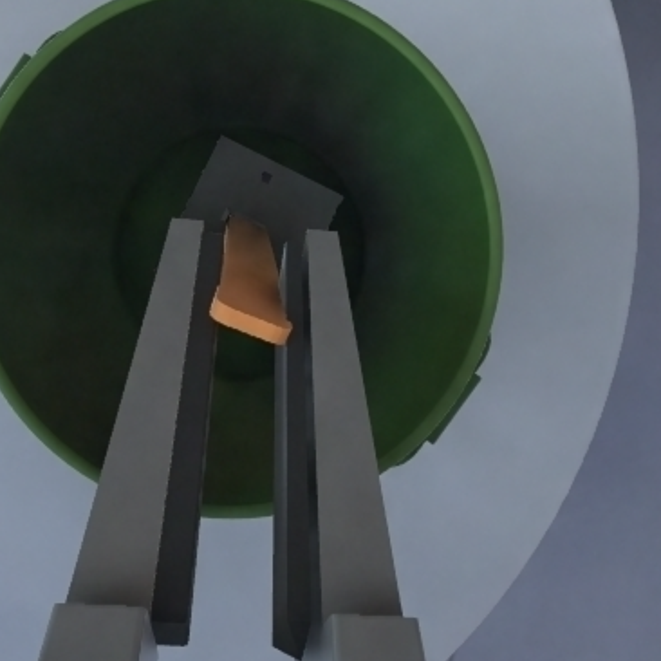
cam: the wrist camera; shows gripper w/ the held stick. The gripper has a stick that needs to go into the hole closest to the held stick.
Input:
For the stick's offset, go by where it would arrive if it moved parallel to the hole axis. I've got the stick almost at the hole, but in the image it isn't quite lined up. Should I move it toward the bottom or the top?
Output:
top
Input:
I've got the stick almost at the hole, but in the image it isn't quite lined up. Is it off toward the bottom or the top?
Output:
bottom
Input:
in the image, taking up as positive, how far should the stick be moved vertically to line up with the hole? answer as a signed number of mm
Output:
+0.8 mm
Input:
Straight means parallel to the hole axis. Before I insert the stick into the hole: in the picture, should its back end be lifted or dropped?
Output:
Lifted
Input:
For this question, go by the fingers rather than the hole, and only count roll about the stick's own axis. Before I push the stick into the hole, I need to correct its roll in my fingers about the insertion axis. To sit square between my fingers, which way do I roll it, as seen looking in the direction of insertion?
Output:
Counterclockwise
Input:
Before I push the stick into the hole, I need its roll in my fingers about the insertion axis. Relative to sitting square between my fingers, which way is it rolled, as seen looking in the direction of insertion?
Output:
Clockwise
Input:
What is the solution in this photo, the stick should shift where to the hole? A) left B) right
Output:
A
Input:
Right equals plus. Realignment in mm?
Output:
-0.8 mm
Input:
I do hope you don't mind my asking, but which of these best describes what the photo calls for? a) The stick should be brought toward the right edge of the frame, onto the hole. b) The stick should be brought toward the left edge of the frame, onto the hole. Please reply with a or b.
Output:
b
